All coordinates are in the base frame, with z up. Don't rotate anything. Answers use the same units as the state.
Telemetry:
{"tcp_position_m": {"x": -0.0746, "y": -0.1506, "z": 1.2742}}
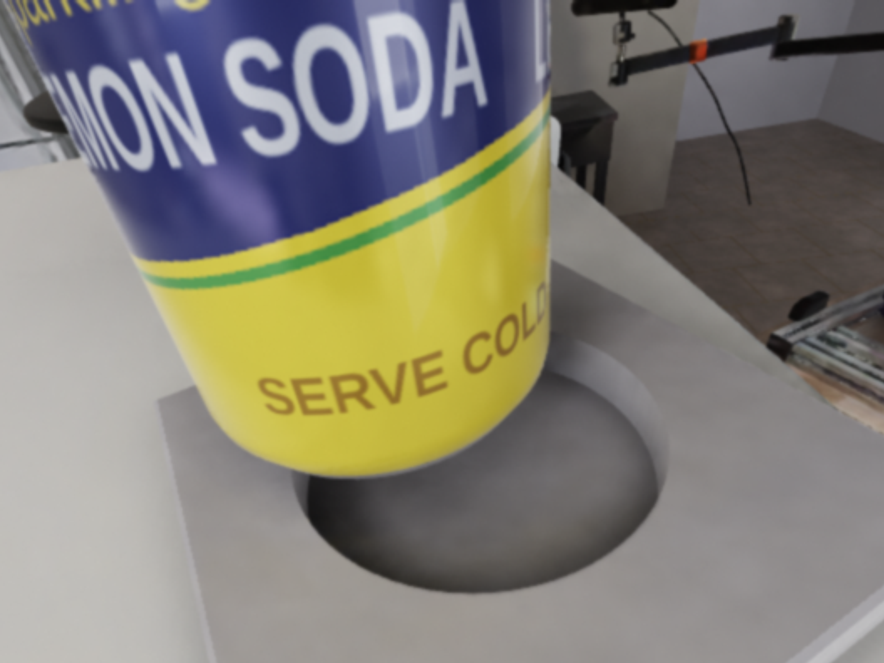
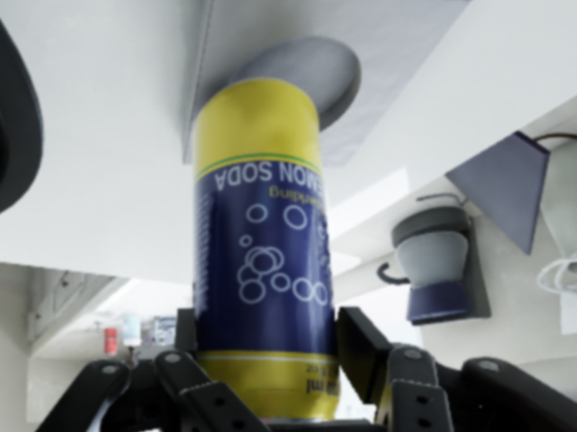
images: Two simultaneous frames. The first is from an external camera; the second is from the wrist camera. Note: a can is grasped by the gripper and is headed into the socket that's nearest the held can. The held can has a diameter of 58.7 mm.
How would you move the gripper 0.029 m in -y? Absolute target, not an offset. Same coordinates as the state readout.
{"x": -0.0746, "y": -0.1796, "z": 1.2742}
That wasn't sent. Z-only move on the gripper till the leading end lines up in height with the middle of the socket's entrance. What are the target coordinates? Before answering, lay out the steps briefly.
Now at {"x": -0.0746, "y": -0.1506, "z": 1.2742}
Move by {"x": 0.0000, "y": 0.0000, "z": -0.0043}
x: -0.0746 + 0.0000 = -0.0746
y: -0.1506 + 0.0000 = -0.1506
z: 1.2742 - 0.0043 = 1.2699
Final answer: {"x": -0.0746, "y": -0.1506, "z": 1.2699}
